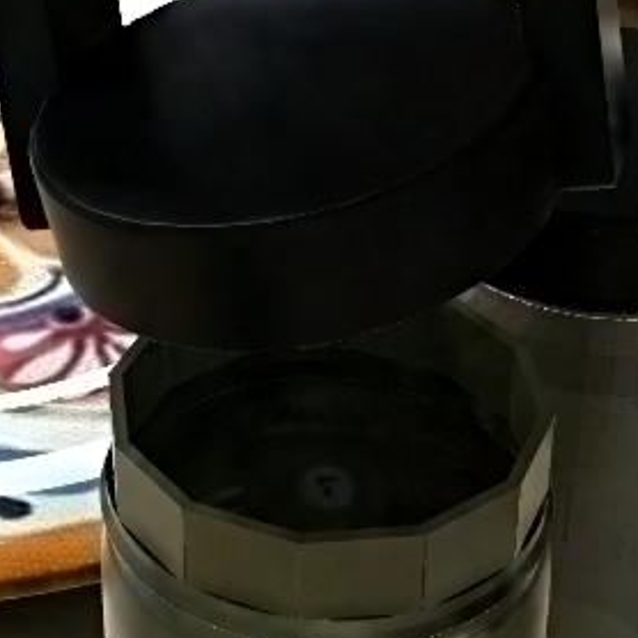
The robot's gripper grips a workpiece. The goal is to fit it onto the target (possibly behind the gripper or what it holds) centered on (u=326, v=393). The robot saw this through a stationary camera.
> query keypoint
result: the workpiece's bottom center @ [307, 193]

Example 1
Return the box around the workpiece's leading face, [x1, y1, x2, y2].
[61, 62, 564, 353]
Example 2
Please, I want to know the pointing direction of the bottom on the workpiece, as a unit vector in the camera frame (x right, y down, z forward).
[0.24, 0.84, 0.49]
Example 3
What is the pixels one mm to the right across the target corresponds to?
10.0
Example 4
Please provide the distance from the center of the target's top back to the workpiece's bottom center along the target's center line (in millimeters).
19.1
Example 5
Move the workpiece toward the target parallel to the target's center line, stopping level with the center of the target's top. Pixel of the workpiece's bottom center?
[304, 348]
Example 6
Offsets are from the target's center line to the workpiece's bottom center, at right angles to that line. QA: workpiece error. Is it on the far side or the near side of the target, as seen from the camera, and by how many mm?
Far side, 7.6 mm
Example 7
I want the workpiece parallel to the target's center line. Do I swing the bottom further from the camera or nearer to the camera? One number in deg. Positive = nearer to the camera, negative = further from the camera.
+1
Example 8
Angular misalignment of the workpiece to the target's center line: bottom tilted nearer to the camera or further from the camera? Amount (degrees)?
1° further
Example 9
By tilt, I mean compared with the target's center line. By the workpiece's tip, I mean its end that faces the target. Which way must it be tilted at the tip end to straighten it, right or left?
left
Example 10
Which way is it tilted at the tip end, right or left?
right
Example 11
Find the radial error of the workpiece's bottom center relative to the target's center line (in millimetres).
7.9
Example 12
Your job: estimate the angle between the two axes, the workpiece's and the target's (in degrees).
12
